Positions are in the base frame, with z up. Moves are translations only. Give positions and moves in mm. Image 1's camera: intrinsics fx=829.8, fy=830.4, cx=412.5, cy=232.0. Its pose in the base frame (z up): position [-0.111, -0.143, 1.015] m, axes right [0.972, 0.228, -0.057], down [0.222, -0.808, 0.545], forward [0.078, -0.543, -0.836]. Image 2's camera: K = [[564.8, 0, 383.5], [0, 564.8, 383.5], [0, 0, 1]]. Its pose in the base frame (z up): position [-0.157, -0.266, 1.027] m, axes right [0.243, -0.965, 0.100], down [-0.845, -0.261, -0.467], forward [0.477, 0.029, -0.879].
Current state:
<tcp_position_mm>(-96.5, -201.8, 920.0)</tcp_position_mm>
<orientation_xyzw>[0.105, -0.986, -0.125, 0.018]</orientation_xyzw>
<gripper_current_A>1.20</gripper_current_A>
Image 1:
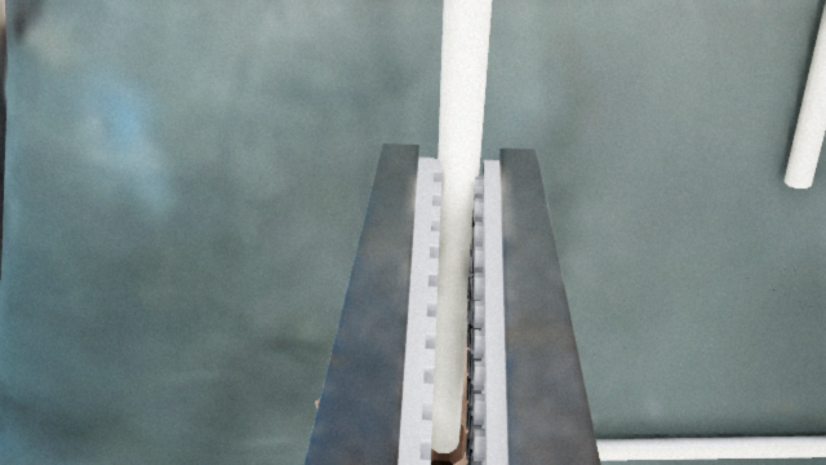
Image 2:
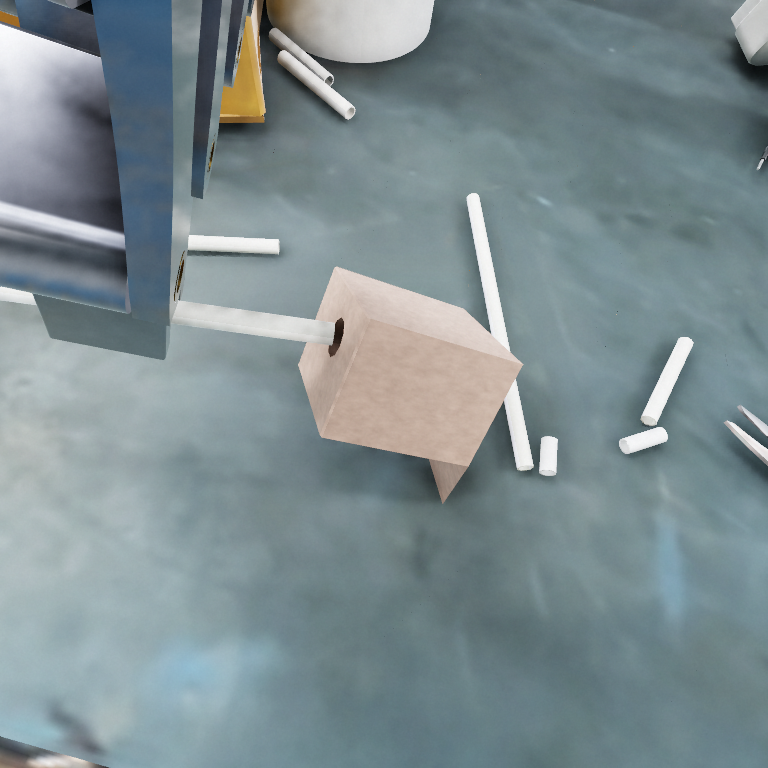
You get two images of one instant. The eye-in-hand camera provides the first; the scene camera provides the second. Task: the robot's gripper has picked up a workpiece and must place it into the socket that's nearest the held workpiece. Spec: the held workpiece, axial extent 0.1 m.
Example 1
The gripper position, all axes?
(-96.5, -201.8, 920.0)

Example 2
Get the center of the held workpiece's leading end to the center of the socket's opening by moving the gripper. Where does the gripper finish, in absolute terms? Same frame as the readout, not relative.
(-96.8, -202.5, 919.5)
